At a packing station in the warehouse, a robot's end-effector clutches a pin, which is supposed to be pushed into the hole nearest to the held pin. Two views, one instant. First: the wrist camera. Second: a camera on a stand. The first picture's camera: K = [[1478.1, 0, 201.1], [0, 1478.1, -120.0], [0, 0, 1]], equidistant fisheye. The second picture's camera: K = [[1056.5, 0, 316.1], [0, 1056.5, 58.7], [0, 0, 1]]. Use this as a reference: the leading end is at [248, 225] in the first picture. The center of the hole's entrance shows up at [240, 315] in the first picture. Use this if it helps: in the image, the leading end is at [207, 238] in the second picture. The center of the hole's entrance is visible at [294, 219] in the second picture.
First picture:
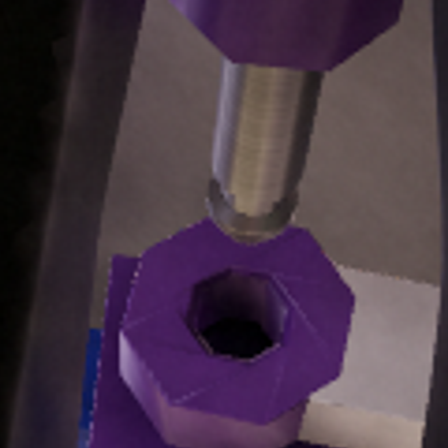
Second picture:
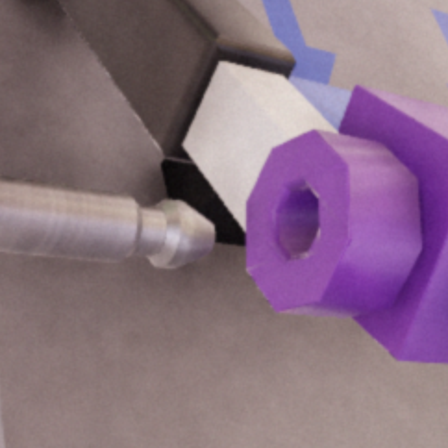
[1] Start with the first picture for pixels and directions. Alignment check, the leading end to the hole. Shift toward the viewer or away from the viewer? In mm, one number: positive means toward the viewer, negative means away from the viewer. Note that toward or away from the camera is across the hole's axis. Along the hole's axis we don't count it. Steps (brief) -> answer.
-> The first picture: leading end at [248, 225], hole at [240, 315]
The second picture: leading end at [207, 238], hole at [294, 219]
Let g be the gap along the axis, d the offset away from the first picture's camera, and s the offset to the right in the first picture
s ≈ -0.4 mm
In the first picture it looks 8.4 mm out along the axis: 0.43 g + 0.9 d = 8.4
In the second picture it looks 10.2 mm out along the axis: 0.81 g + 0.24 d + 0.54 s = 10.2
Solving: g = 11.8 mm, d = 3.7 mm
=> 3.7

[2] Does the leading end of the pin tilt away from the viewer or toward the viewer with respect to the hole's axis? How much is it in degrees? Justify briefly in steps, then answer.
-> If it were straight, the pin would be seen about 29° from end-on
It's seen about 28° from end-on
Its back end leans 29 - 28 = 1° toward the viewer, so its leading end points away from the viewer
=> Away, 1°

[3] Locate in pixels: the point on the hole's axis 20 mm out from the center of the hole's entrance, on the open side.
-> [253, 217]

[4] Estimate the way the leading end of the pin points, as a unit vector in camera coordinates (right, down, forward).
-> [-0.04, 0.65, 0.76]

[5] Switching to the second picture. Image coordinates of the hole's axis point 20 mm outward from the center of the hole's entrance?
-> [156, 203]

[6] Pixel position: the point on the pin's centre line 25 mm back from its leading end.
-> [10, 214]

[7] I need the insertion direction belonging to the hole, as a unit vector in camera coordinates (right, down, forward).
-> [0.79, 0.18, 0.58]

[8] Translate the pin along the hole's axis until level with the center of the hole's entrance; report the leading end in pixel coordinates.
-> [286, 246]

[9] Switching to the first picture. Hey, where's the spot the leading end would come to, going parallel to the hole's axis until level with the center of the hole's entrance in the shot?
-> [241, 282]
